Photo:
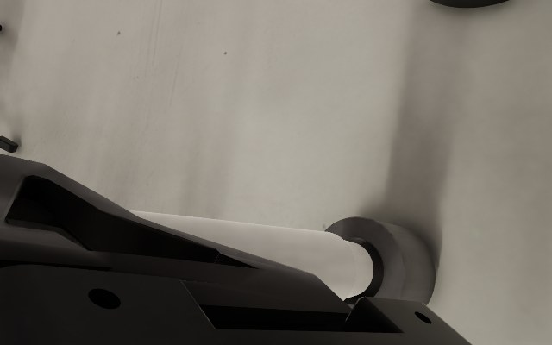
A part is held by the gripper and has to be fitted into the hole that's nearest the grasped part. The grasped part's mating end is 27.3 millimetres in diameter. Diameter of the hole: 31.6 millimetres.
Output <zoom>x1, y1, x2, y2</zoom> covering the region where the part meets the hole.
<zoom>270, 180, 430, 340</zoom>
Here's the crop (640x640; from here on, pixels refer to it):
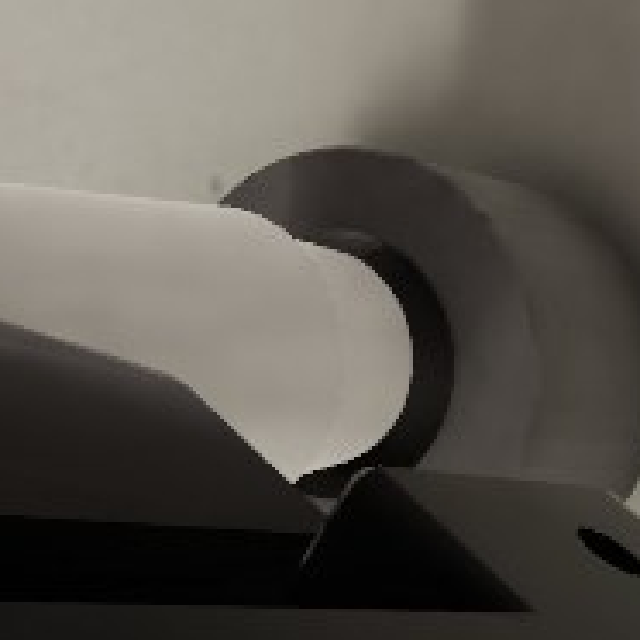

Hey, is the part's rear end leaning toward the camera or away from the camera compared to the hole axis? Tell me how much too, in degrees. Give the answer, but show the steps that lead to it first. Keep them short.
If it were straight, the part would be seen about 29° from end-on
It's seen about 29° from end-on
Its rear end leans 29 - 29 = 0°
Final answer: 0°

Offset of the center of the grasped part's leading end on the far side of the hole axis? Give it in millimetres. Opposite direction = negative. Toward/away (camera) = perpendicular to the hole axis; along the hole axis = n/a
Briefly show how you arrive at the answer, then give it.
Leading end at (320, 355), hole at (333, 363)
Gap along the axis ≈ 13.5 mm
Pushed straight in, it lands at (377, 361)
Its miss has a component of 43.4 px toward the camera
Scale that way ≈ 7.48 px/mm
Offset = 43.4 / 7.48 = 5.8 mm
Final answer: -5.8
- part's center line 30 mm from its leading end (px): (176, 357)
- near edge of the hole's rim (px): (454, 375)
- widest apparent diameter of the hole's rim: 269 px
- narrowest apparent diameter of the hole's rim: 232 px
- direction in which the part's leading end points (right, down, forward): [0.60, 0.13, 0.79]
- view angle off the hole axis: 29°
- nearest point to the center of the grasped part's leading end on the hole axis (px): (275, 357)
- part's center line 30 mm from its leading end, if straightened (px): (176, 341)
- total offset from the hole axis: 5.9 mm
